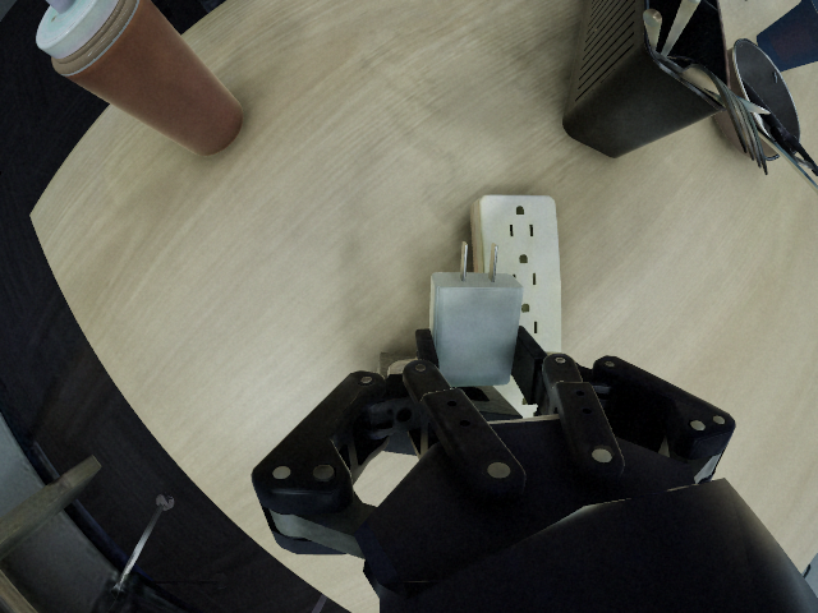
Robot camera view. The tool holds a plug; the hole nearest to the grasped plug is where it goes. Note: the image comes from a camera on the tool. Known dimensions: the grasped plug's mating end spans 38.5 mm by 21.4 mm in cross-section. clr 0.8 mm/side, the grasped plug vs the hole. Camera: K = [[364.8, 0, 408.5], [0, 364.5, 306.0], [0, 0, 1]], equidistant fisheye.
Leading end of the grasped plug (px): (468, 375)
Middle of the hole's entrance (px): (447, 389)
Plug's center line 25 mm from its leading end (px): (473, 328)
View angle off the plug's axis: 57.2°
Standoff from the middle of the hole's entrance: 9 mm
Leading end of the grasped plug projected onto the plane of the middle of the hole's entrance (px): (464, 392)
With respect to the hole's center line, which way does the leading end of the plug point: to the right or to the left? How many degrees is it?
Right, 5.4°
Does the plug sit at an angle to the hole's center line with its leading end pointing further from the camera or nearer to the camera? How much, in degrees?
Further, 19.9°
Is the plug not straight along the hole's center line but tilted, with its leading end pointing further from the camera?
Yes
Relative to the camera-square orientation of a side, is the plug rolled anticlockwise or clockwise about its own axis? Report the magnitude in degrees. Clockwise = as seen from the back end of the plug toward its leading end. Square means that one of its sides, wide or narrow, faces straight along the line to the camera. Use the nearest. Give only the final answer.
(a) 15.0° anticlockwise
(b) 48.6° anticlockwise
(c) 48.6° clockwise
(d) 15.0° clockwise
a
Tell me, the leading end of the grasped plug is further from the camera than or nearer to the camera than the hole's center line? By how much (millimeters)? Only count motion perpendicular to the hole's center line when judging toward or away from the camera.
Can't tell exactly from this view: probably between 6 mm nearer and 4 mm further. I'd look again from closer, or from another side.
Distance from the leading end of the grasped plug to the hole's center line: 9 mm
